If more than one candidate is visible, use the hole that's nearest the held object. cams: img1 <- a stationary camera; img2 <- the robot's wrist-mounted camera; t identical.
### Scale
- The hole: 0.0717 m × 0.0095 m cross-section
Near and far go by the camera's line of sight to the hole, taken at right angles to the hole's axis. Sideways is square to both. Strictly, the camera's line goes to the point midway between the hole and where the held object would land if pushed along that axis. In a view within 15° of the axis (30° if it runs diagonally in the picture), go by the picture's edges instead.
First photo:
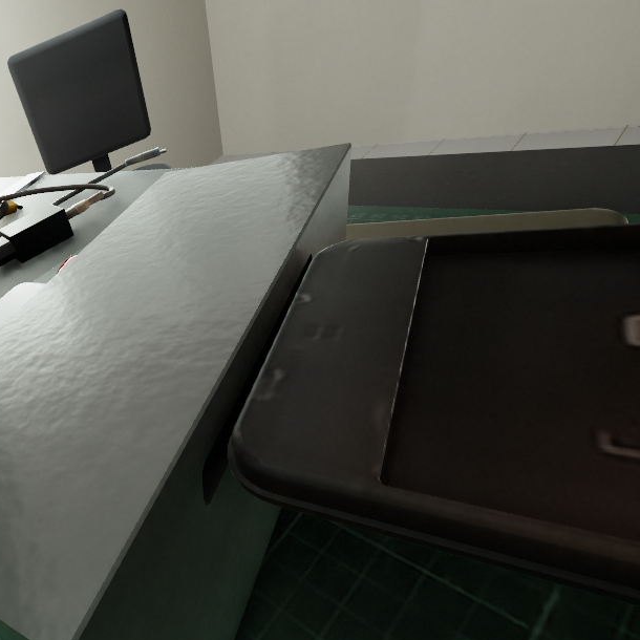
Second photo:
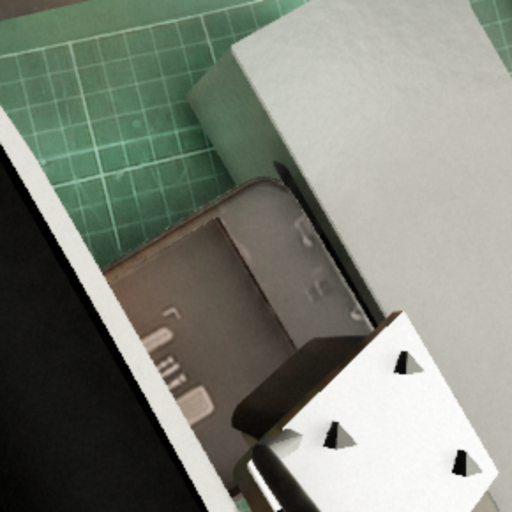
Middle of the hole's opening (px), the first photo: (269,355)
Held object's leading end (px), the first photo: (273,340)
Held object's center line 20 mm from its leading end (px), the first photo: (396,348)
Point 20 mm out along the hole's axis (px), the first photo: (383,367)
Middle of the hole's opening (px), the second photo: (342,275)
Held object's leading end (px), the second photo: (343,275)
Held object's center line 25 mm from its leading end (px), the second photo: (263,325)
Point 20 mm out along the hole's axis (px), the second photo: (280,313)
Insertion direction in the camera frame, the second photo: [0.86, -0.50, 0.07]
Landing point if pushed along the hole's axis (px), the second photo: (348,273)
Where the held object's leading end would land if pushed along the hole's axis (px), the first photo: (266,339)
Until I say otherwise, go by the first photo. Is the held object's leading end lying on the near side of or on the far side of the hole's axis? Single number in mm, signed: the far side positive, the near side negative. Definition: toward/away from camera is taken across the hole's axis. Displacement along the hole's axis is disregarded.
-4.2
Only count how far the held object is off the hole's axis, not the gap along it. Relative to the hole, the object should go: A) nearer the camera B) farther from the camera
B
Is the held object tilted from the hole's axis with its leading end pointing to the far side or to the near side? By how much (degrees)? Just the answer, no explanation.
0 deg
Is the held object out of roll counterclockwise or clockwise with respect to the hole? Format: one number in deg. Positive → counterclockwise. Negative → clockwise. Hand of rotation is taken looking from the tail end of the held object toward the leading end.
1
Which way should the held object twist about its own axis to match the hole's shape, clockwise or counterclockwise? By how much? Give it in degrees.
Clockwise, 1 deg
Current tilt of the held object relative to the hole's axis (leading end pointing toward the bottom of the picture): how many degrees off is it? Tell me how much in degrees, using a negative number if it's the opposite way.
1
